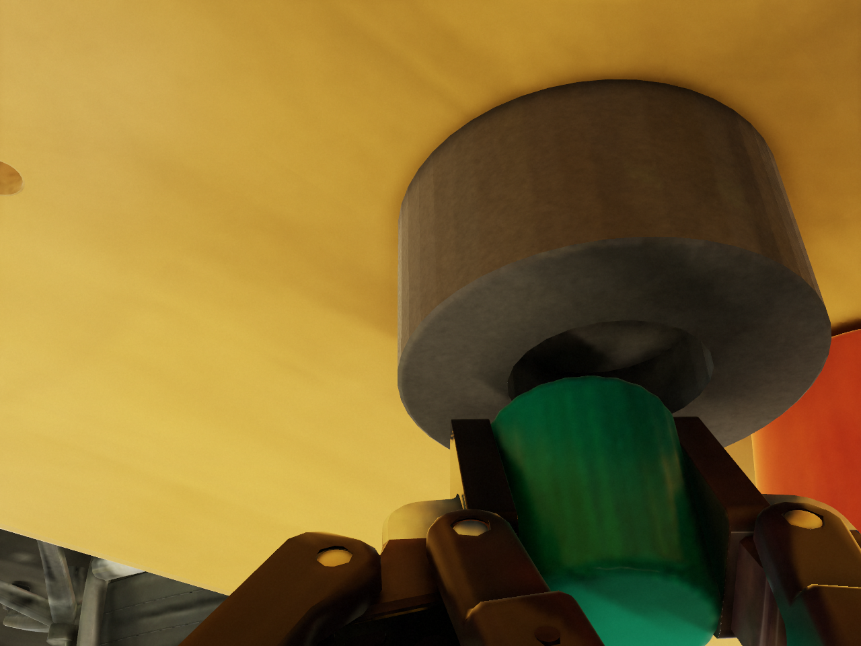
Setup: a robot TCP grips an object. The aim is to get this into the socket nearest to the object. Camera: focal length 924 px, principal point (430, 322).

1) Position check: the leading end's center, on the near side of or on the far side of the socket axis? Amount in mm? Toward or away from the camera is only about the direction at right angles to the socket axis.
far side, 3 mm
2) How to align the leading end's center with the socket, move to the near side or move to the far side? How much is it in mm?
near side, 3 mm
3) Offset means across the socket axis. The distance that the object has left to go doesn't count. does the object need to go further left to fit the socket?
no
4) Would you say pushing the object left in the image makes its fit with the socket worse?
Yes
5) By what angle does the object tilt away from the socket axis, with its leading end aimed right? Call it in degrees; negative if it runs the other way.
-2
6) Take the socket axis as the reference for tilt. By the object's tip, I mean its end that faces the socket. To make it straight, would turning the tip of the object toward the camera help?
Yes
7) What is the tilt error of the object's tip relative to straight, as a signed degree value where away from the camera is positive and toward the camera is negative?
+13°
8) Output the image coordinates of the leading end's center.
(578, 440)
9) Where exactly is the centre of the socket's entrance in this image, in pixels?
(609, 381)
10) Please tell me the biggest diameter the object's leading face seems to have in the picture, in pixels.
193 px
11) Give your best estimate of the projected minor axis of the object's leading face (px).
128 px
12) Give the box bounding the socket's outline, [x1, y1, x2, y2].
[507, 319, 713, 432]
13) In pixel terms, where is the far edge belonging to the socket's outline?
(614, 430)
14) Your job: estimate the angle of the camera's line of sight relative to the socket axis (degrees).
58 deg
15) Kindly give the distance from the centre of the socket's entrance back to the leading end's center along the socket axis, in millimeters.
10 mm
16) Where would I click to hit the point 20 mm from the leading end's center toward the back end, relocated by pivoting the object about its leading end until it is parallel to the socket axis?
(591, 544)
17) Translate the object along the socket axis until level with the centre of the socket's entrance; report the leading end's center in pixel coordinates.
(572, 394)
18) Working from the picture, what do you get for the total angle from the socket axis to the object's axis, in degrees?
13 deg
